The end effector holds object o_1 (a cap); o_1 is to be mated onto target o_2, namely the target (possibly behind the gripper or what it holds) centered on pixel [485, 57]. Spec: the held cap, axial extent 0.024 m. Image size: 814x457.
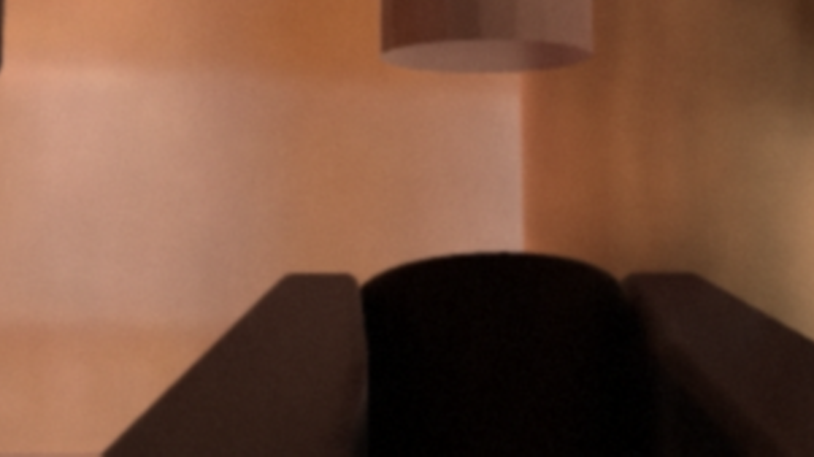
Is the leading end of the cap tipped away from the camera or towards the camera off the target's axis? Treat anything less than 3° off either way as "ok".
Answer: Away
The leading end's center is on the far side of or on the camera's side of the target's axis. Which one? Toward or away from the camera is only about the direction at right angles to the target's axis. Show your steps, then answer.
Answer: Leading end at (488, 288), target at (485, 57)
Gap along the axis ≈ 11.3 mm
Pushed straight on, it lands at (484, 83)
Its miss has a component of 26.1 px away from the camera
Scale that way ≈ 2.76 px/mm
Offset = 26.1 / 2.76 = 9.5 mm
So: Far side
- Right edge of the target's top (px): (593, 56)
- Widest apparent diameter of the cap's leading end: 267 px
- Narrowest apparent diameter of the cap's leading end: 76 px
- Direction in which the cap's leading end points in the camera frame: [-0.01, -0.88, 0.47]
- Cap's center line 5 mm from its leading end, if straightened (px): (490, 382)
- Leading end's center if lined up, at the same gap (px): (489, 280)
